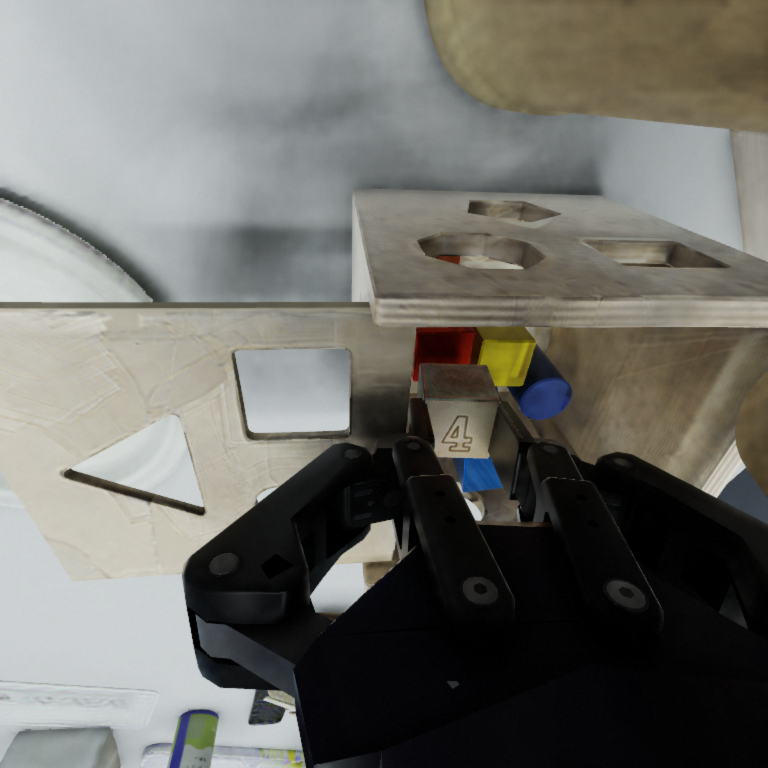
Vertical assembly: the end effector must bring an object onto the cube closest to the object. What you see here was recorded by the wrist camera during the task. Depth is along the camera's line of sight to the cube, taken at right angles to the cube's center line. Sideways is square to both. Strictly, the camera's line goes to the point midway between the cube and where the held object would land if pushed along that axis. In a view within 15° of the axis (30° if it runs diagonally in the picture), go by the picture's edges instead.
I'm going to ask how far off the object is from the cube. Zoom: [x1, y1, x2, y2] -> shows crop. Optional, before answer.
[390, 310, 550, 470]
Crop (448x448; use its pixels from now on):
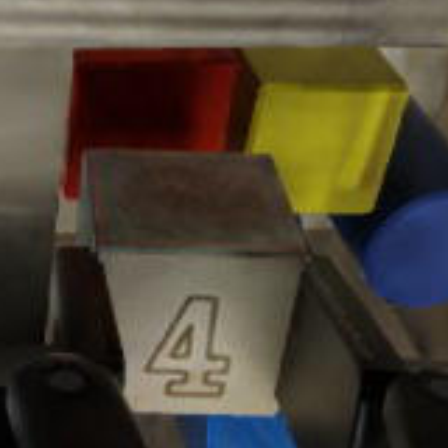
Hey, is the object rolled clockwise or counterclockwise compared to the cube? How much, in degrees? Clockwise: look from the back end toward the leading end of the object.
0°
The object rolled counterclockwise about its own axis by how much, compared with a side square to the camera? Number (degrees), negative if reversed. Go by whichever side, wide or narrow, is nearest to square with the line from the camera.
-16
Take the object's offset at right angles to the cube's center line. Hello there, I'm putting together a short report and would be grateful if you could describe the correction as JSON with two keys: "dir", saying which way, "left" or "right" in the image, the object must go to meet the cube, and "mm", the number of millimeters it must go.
{"dir": "right", "mm": 3}
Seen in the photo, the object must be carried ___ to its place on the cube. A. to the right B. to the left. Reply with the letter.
A
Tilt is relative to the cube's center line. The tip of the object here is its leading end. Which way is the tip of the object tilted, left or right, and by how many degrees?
Right, 5 degrees
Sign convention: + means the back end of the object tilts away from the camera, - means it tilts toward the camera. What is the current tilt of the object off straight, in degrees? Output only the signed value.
-5
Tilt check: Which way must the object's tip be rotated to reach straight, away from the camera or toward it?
The tip must be rotated 5° toward the camera.
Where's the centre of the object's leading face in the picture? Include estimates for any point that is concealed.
[167, 228]
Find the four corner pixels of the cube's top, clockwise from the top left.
[74, 63], [240, 59], [217, 197], [63, 203]
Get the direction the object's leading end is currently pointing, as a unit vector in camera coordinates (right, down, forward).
[0.01, -0.54, 0.84]
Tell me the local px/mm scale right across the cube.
5.7
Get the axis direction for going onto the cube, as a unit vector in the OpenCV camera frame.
[-0.10, -0.57, 0.82]
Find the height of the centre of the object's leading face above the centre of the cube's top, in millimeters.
27 mm
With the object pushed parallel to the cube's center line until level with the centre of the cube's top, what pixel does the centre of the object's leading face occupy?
[133, 141]
